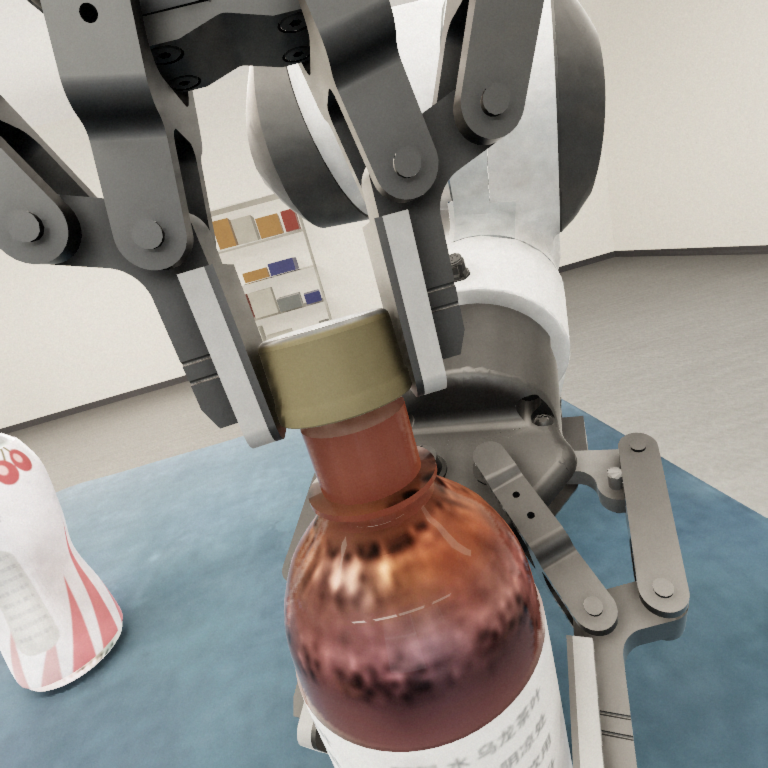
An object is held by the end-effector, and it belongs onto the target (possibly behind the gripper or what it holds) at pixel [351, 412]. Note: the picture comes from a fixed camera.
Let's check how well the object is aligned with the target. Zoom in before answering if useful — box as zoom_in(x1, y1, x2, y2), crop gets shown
zoom_in(240, 260, 450, 470)
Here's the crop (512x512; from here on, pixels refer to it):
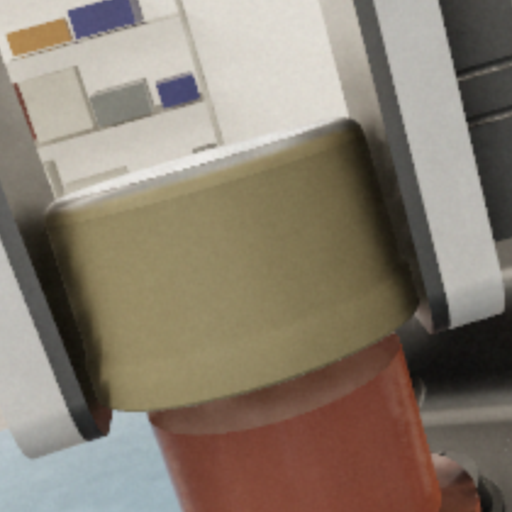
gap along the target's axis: 0.37 cm
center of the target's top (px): (273,372)
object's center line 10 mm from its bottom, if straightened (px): (228,245)
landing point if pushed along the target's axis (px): (270,382)
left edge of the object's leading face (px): (97,396)
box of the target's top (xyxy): [145, 320, 400, 434]
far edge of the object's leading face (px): (250,316)
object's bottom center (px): (259,346)

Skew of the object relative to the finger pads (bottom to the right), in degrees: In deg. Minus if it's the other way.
-0.4

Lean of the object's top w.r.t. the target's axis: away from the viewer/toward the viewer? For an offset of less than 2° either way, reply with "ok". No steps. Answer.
away

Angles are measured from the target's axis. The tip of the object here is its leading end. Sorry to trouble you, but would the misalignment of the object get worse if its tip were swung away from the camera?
No

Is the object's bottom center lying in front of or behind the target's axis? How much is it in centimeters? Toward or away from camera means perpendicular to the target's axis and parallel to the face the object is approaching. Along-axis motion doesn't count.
0.25 cm in front

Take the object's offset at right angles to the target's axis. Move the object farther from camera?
Yes
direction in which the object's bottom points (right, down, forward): [0.27, 0.94, 0.20]

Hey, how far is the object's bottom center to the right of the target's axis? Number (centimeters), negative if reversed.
-0.05
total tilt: 5.3°
